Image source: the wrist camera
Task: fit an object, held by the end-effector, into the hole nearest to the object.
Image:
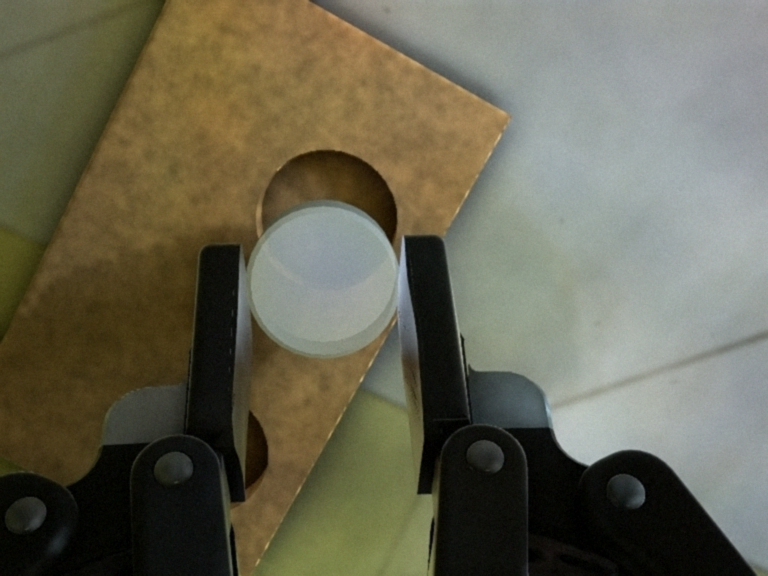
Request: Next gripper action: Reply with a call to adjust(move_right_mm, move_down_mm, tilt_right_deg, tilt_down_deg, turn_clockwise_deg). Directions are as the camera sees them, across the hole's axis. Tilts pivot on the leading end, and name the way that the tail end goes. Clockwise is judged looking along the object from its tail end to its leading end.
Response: adjust(0.0, -8.3, -4, 0, 0)
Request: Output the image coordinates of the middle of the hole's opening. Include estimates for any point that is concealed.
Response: (326, 221)
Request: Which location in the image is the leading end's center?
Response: (323, 271)
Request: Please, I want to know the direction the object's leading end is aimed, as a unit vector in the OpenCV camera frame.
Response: [-0.06, -0.19, 0.98]
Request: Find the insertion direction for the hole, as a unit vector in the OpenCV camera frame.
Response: [0.00, -0.20, 0.98]
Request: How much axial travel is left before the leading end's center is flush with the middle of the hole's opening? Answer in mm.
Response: Unclear when looking along the axis: roughly 0 to 15 mm. A look from the side would help.
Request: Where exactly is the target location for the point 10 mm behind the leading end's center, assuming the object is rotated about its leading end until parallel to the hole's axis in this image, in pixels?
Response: (320, 282)
